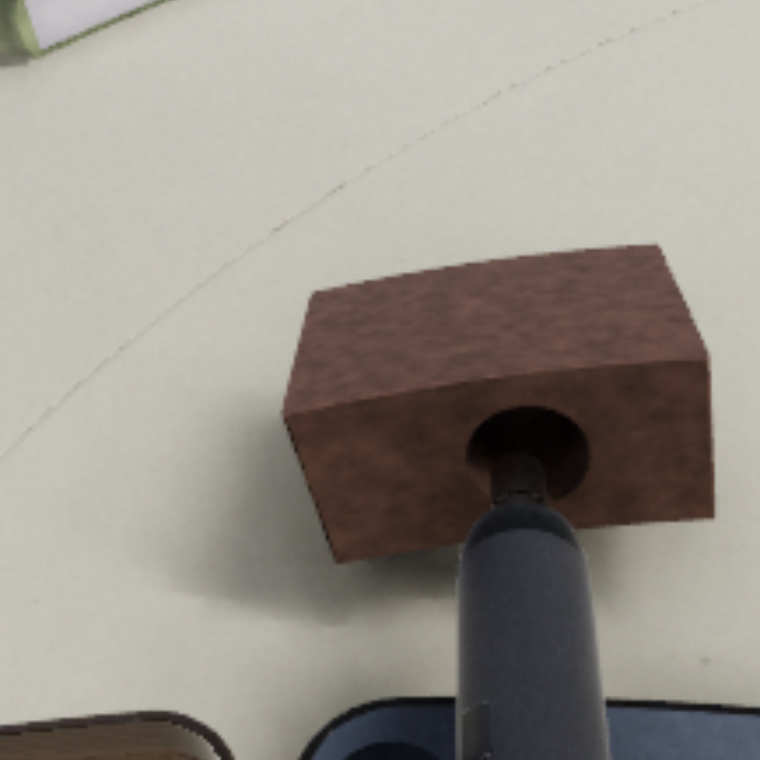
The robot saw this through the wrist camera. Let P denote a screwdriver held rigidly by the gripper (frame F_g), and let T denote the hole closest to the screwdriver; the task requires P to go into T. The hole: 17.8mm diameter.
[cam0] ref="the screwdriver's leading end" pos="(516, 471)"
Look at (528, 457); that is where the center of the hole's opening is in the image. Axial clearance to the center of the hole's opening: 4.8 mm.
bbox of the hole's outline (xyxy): [465, 406, 590, 506]
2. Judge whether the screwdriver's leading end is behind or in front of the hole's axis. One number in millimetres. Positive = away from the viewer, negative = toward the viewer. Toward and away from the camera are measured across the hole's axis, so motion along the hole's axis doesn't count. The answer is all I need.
-0.7
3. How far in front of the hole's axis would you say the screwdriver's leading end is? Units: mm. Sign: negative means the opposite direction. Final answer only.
0.7
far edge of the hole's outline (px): (533, 506)
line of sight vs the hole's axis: 31°
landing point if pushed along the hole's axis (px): (515, 454)
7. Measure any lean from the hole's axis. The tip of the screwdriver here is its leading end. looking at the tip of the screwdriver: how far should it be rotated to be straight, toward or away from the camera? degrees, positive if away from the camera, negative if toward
+3°
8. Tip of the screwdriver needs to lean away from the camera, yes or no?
Yes
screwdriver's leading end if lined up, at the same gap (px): (530, 474)
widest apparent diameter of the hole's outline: 125 px
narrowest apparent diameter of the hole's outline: 100 px
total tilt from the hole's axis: 3°
